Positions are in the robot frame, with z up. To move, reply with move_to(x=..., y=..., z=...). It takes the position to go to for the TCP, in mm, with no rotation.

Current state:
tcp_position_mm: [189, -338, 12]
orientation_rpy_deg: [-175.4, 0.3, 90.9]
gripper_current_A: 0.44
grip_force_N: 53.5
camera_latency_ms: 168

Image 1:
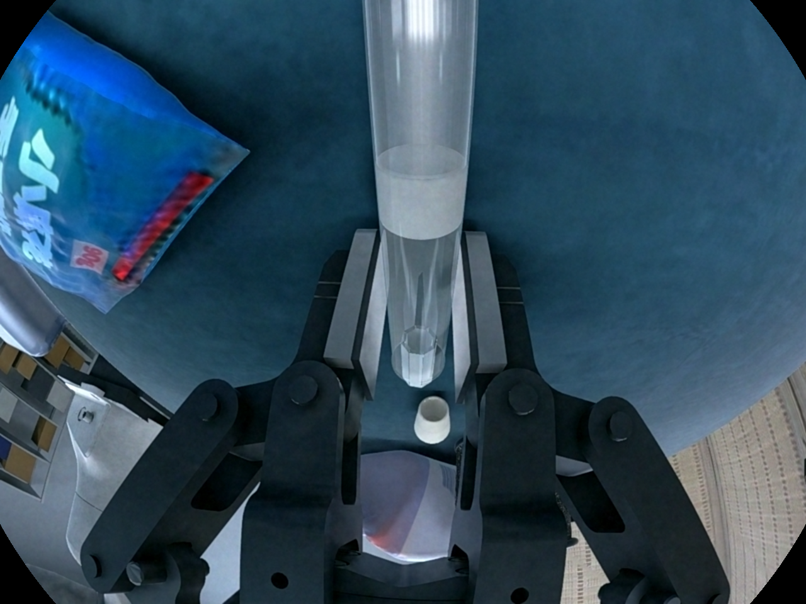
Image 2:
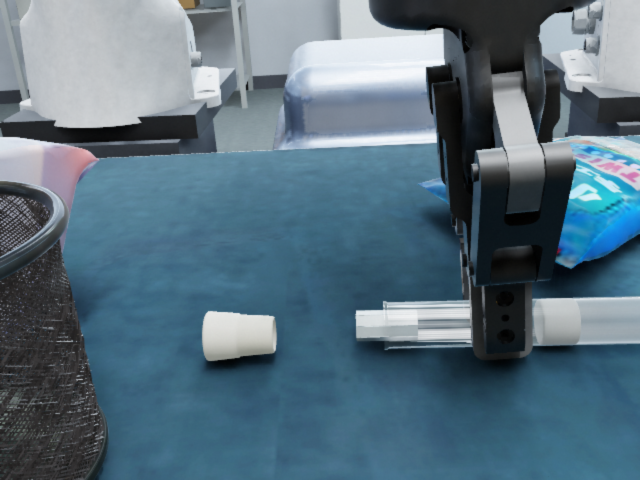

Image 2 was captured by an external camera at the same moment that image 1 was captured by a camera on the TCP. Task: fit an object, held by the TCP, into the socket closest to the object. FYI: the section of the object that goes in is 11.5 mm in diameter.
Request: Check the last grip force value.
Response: 53.5 N
